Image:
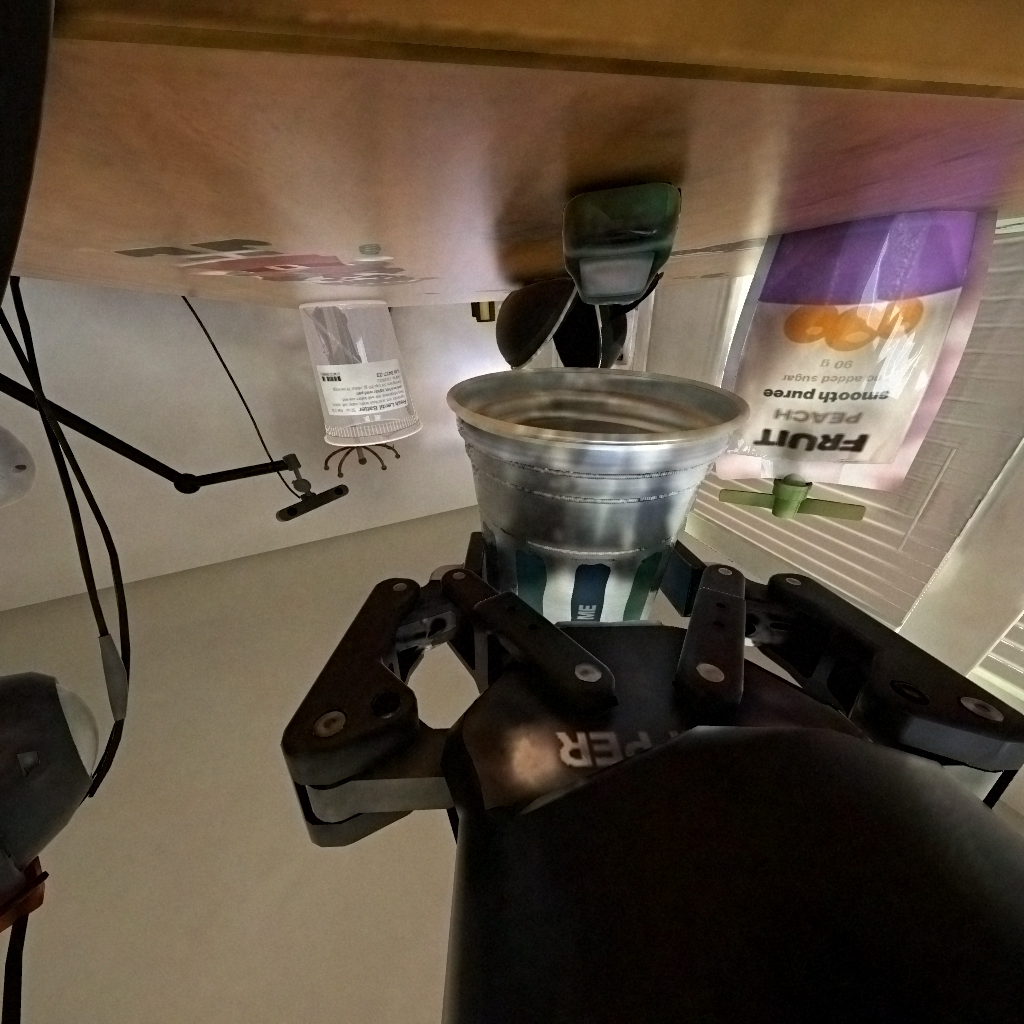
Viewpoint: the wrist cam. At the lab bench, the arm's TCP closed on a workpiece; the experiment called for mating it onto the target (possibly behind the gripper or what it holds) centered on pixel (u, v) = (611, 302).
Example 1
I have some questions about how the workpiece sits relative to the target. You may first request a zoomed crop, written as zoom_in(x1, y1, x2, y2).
zoom_in(380, 210, 800, 630)
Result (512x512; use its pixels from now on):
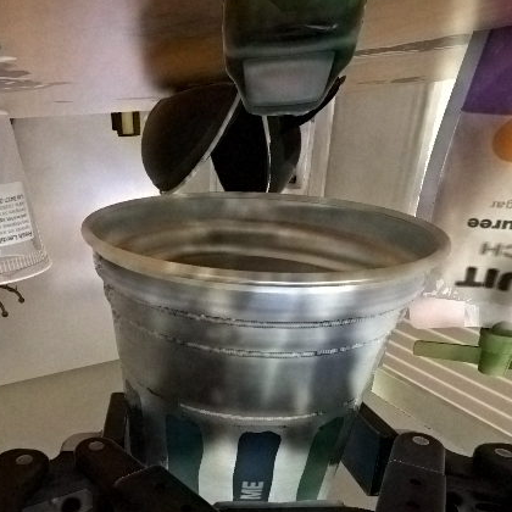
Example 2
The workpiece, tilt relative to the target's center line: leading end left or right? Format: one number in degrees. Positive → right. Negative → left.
4
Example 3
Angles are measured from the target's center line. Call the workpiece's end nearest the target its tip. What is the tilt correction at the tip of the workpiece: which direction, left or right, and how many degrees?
Left, 4°
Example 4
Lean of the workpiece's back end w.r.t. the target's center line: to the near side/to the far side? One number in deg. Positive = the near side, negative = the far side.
-1
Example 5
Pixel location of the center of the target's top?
(282, 112)
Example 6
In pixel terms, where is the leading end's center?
(254, 218)
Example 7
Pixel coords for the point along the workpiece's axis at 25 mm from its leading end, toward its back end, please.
(245, 302)
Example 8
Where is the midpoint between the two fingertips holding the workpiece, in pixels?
(224, 404)
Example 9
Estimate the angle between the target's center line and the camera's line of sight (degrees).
89
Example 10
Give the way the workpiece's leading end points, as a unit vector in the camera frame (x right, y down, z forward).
[0.00, -0.86, -0.51]
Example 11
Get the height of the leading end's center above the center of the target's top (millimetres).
25.1
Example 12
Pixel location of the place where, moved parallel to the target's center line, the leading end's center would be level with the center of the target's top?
(259, 114)
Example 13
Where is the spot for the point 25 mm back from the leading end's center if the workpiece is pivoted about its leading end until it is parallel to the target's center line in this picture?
(250, 303)
